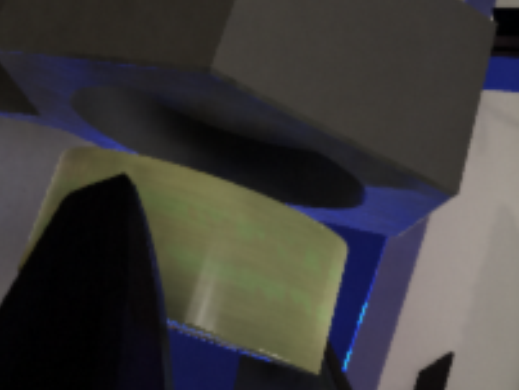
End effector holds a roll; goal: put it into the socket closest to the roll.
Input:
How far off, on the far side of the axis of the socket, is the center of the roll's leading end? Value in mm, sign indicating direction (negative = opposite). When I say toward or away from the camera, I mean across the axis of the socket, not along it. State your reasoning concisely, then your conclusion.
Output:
Leading end at (203, 204), socket at (215, 153)
Gap along the axis ≈ 9.3 mm
Pushed straight in, it lands at (223, 146)
Its miss has a component of 9.0 px to the near side
Scale that way ≈ 1.42 px/mm
Offset = 9.0 / 1.42 = 6.3 mm
Answer: -6.3
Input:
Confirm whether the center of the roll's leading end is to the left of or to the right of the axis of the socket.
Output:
Right
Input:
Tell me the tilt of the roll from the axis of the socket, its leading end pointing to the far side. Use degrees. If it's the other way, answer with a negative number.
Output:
0
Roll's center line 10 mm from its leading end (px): (181, 270)
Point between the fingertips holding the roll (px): (203, 252)
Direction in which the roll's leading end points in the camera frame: [0.30, -0.88, 0.36]
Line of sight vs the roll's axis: 81°
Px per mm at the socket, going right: 6.2
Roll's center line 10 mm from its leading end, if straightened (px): (181, 269)
